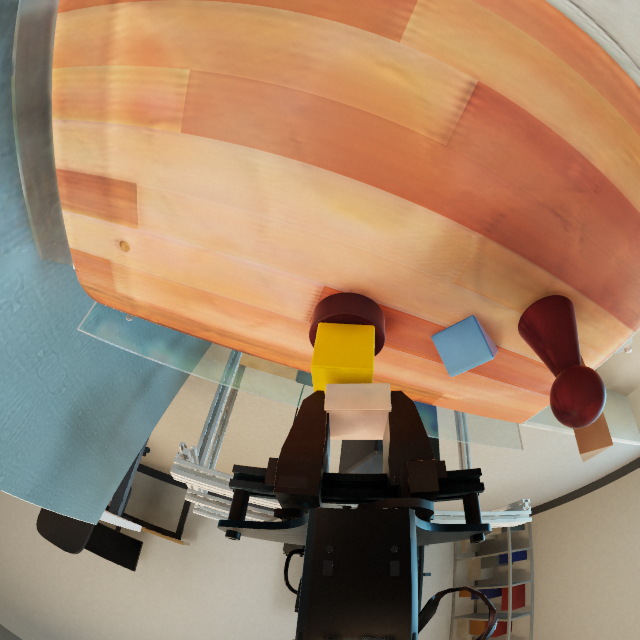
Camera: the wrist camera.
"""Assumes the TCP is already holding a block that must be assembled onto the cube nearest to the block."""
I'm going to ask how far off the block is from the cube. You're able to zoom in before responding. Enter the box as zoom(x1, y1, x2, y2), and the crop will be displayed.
zoom(270, 320, 460, 510)
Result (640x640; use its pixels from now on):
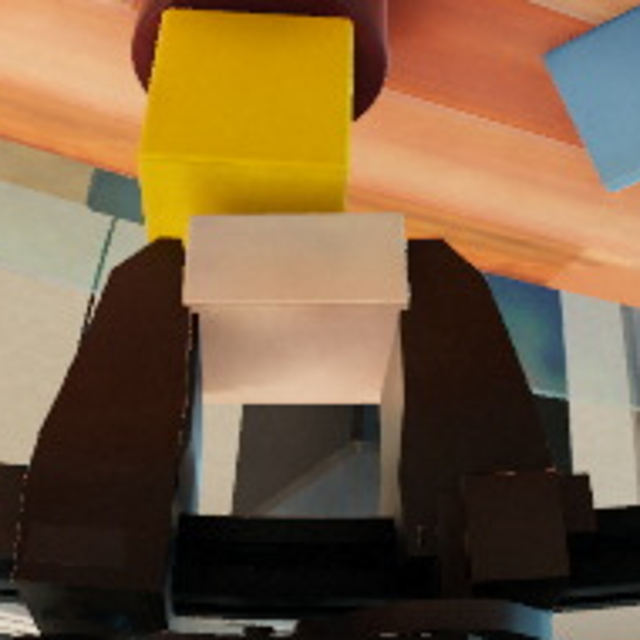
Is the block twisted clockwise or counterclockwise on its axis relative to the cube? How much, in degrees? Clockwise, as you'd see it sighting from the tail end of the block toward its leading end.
counterclockwise, 3°
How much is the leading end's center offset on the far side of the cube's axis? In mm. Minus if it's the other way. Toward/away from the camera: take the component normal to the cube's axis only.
4.4
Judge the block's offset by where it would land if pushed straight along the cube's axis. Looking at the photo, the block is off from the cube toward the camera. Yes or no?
No
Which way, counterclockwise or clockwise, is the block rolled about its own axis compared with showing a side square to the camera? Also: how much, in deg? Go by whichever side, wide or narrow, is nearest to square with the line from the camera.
0°
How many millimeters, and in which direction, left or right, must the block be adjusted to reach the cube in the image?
8.2 mm, left
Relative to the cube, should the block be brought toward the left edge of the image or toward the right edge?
It should be brought toward the left edge.
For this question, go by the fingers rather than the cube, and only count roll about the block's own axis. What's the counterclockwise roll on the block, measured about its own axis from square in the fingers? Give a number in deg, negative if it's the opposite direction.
2
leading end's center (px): [295, 271]
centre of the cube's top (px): [241, 223]
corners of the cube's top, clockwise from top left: [134, 156], [351, 170], [335, 280], [148, 266]
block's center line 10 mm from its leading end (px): [295, 332]
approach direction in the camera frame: [0.13, -0.71, 0.70]
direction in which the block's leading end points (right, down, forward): [0.07, -0.67, 0.74]
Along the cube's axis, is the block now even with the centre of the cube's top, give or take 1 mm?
no
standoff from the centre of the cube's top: 4.6 mm
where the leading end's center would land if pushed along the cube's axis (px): [297, 244]
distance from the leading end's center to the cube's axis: 9.3 mm
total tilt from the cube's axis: 4°
